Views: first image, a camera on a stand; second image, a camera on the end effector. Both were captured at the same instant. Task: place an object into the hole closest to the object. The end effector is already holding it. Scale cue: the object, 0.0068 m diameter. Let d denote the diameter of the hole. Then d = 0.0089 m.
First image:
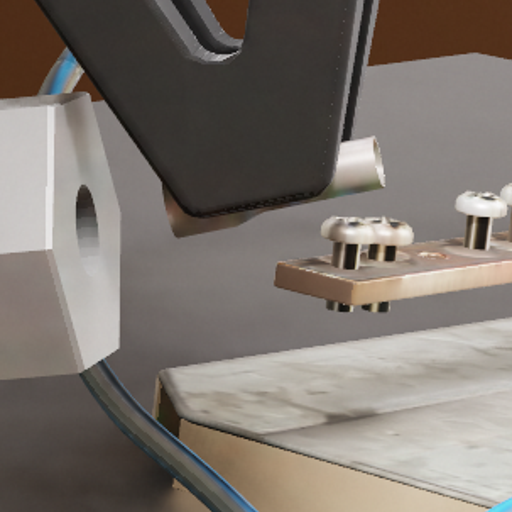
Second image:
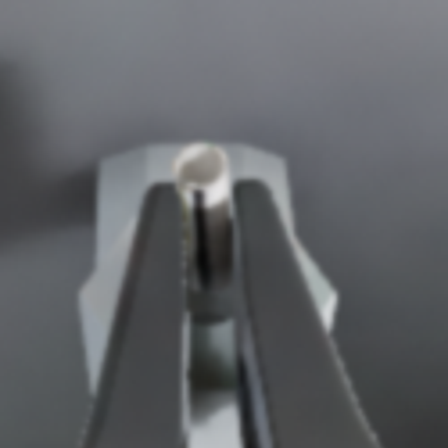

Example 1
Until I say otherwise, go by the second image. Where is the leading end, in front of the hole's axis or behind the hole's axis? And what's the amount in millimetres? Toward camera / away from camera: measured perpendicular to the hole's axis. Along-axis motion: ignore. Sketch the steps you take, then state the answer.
The second image: leading end at (209, 264), hole at (207, 291)
The first image: leading end at (170, 203), hole at (87, 230)
Let g be the gap along the axis, d the offset away from the second image's camera, and s the offset to the right in the second image
s ≈ 0.1 mm
In the second image it looks 2.9 mm out along the axis: 0.52 g + 0.85 d = 2.9
In the first image it looks 8.3 mm out along the axis: 0.97 g + 0.02 d - 0.24 s = 8.3
Solving: g = 8.6 mm, d = -1.9 mm
Answer: In front, 1.9 mm

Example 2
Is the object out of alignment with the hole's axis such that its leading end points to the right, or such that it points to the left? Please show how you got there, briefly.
Leading end at (209, 264)
20 mm back along its center line: (200, 168)
If it were straight, that would be at (213, 151)
The difference has a component of 12.0 px to the left
At about 10.49 px/mm, that's 12.0 / 10.49 = 1.1 mm
Its back end leans asin(1.1 / 20) = 3° that way, so its leading end points to the right
Answer: Right

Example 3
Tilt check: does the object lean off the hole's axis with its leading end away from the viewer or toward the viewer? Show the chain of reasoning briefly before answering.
Leading end at (209, 264)
20 mm back along its center line: (200, 168)
If it were straight, that would be at (213, 151)
The difference has a component of 16.5 px toward the viewer
At about 8.37 px/mm, that's 16.5 / 8.37 = 2.0 mm
Its back end leans asin(2.0 / 20) = 6° that way, so its leading end points away from the viewer
Answer: Away
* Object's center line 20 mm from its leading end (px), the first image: (371, 163)
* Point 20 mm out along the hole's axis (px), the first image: (288, 212)
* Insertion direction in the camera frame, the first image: [-0.98, 0.08, 0.19]
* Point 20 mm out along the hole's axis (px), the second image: (210, 188)
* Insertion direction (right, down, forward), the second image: [-0.11, 0.53, 0.84]
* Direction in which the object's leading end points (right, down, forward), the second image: [-0.05, 0.45, 0.89]
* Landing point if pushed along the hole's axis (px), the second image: (208, 305)
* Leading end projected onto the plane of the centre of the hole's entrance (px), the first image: (85, 211)

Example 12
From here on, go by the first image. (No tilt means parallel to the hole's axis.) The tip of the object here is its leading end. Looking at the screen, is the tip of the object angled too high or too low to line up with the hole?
Too low
